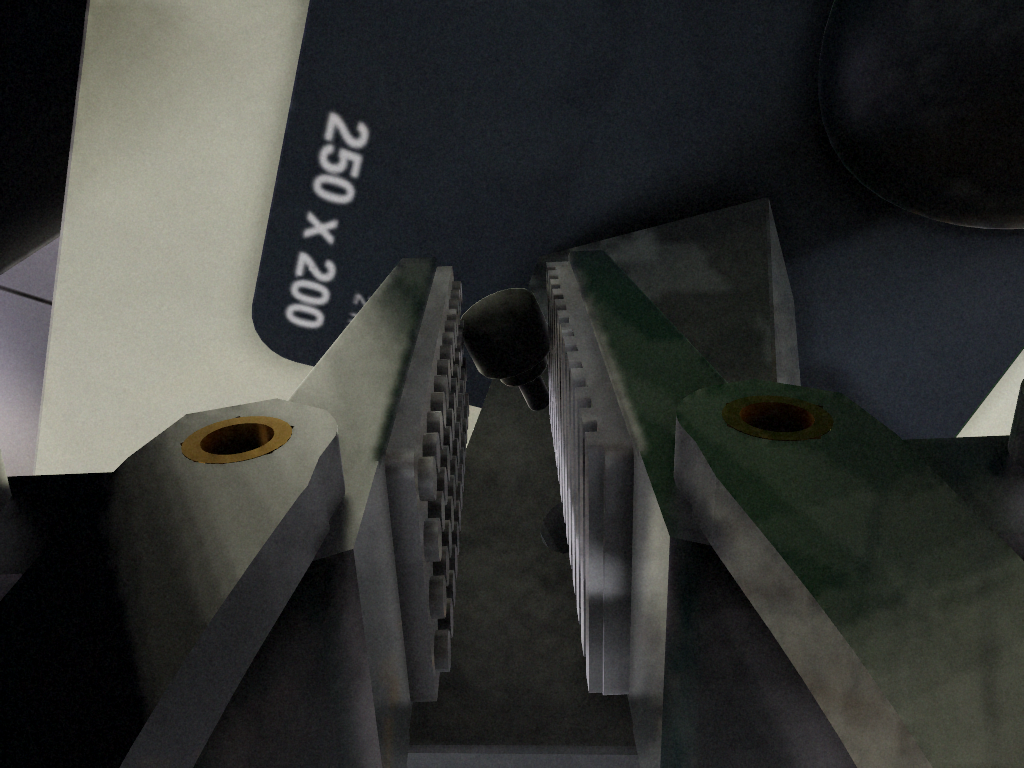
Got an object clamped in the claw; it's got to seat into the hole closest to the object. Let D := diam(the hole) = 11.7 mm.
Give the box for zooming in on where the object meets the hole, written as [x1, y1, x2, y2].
[390, 190, 780, 580]
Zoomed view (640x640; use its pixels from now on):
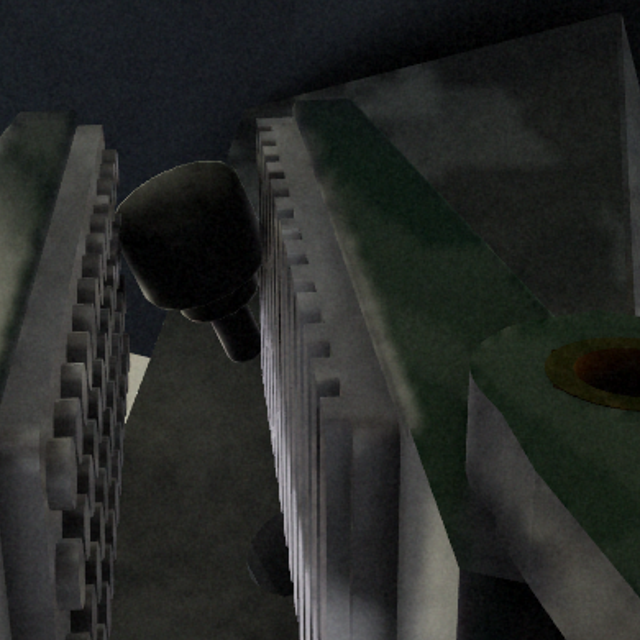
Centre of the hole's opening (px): [308, 544]
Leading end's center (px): [248, 351]
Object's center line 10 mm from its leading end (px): [202, 259]
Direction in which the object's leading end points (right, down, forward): [0.39, 0.76, 0.53]
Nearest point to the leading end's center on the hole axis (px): [227, 383]
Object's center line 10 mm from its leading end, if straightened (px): [203, 258]
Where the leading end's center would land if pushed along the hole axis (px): [325, 512]

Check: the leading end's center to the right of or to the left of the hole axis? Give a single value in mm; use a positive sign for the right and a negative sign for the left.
2.7

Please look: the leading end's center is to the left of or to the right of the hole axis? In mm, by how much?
Right, 2.7 mm

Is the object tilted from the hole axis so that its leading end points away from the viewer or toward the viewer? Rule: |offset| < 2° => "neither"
neither

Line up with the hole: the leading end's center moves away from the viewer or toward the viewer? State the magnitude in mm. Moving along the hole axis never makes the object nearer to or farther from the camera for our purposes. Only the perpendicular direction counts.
Toward, 2.9 mm

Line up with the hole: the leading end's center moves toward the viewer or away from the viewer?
Toward
